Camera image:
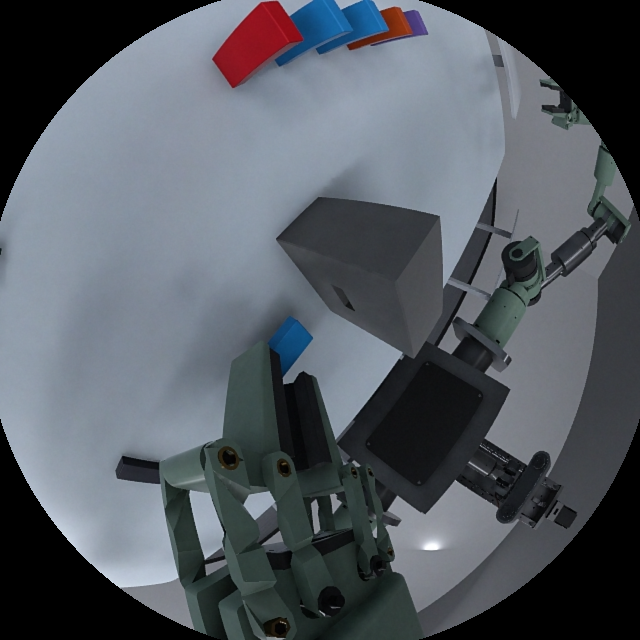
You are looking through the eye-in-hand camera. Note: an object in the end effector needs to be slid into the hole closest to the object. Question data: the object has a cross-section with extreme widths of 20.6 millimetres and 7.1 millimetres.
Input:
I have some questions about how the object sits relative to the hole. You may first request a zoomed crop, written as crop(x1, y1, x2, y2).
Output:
crop(260, 230, 400, 370)
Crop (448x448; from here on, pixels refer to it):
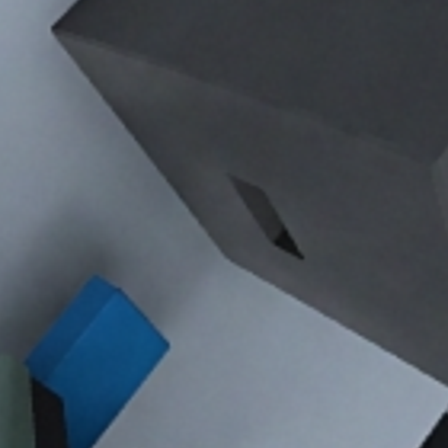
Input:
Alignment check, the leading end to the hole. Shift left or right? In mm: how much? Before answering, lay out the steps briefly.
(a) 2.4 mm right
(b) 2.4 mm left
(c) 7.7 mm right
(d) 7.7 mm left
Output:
Leading end at (135,310), hole at (267,218)
Gap along the axis ≈ 25.3 mm
Pushed straight in, it lands at (225,198)
Its miss has a component of 44.8 px left
Scale that way ≈ 5.81 px/mm
Offset = 44.8 / 5.81 = 7.7 mm
Answer: c
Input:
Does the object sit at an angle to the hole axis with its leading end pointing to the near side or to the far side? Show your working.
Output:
If it were straight, the object would be seen about 86° from end-on
It's seen about 82° from end-on
Its rear end leans 86 - 82 = 4° to the near side, so its leading end points to the far side
Answer: far side
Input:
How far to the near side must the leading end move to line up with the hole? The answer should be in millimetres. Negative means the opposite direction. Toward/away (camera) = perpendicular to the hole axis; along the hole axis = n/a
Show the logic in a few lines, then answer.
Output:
Leading end at (135,310), hole at (267,218)
Gap along the axis ≈ 25.3 mm
Pushed straight in, it lands at (225,198)
Its miss has a component of 10.6 px to the far side
Scale that way ≈ 1.54 px/mm
Offset = 10.6 / 1.54 = 6.9 mm
Answer: 6.9
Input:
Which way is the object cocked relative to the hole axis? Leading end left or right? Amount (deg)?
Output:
0 degrees
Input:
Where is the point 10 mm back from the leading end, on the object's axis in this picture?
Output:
(99,356)
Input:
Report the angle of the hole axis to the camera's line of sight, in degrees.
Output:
74
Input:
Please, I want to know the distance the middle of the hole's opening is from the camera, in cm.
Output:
12.4 cm
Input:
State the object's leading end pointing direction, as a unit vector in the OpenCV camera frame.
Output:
[0.60, -0.77, 0.21]
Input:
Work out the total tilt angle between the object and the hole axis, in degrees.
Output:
4
